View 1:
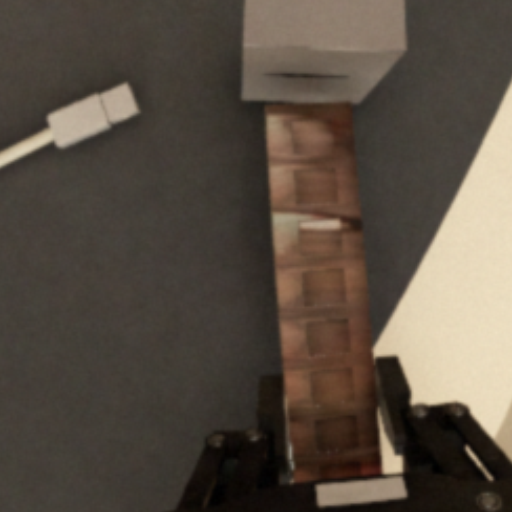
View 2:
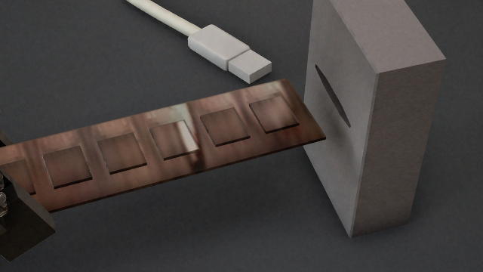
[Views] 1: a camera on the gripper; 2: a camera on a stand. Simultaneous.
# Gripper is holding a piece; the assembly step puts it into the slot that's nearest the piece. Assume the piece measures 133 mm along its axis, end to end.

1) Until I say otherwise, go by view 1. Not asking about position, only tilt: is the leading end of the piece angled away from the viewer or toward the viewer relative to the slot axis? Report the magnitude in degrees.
1° away
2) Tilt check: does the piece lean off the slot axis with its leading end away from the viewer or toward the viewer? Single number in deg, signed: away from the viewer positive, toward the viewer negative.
1
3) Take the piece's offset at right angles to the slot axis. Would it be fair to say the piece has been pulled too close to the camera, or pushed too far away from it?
pushed
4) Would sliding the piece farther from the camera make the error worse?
Yes
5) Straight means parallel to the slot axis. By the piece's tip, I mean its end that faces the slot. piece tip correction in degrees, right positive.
4
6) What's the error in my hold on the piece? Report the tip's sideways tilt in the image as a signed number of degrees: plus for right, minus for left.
-4°
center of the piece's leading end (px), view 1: (308, 103)
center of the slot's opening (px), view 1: (307, 75)
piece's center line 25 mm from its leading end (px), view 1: (313, 180)
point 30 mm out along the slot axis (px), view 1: (307, 169)
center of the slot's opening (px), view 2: (332, 95)
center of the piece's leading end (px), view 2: (306, 107)
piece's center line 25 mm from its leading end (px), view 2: (230, 126)
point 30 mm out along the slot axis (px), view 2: (239, 115)
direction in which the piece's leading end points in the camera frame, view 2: [0.92, -0.24, 0.30]
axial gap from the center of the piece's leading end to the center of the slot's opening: 8.5 mm
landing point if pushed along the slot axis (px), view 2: (332, 102)
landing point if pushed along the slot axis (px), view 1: (308, 77)
